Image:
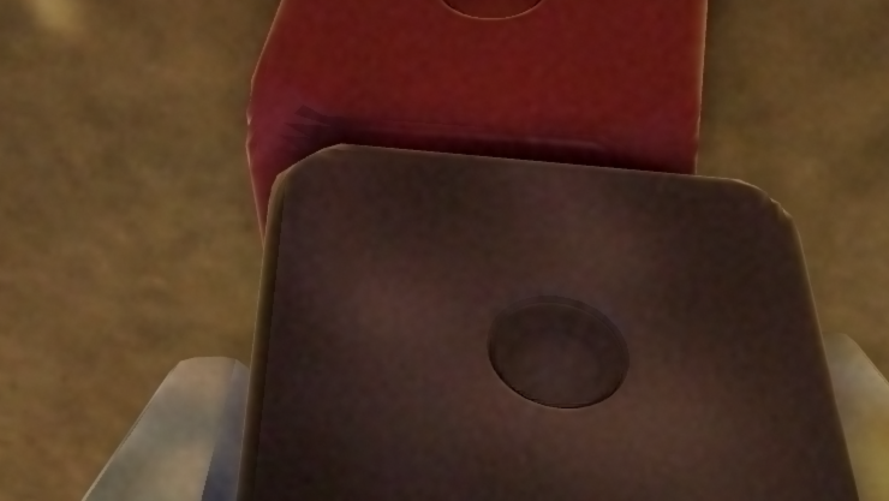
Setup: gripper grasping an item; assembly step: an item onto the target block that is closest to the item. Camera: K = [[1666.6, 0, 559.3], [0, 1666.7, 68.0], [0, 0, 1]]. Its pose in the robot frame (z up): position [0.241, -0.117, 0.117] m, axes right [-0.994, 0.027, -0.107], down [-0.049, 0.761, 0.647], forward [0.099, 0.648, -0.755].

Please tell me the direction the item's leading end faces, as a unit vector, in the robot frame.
[0.16, 0.00, -0.99]

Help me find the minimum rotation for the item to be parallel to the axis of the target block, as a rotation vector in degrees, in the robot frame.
[0, 9, 0]

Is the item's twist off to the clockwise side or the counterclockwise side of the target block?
clockwise

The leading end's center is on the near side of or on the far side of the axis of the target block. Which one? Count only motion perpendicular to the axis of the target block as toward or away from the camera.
near side

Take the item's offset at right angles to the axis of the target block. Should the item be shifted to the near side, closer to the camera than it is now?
No

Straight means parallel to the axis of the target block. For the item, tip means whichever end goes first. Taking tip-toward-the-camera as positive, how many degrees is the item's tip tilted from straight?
-2 degrees

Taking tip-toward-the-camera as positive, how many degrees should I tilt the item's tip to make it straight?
2 degrees

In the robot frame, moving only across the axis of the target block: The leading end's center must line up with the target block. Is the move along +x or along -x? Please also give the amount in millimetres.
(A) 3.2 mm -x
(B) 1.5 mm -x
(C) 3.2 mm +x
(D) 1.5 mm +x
C

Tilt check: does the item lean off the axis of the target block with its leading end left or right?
left

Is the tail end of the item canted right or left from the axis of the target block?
right

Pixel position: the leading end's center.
(505, 316)

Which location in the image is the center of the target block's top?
(468, 286)

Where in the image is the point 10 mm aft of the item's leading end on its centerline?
(509, 426)

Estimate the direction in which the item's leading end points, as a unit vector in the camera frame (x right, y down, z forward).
[-0.05, -0.65, 0.76]

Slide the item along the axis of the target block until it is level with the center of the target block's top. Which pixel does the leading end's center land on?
(510, 286)
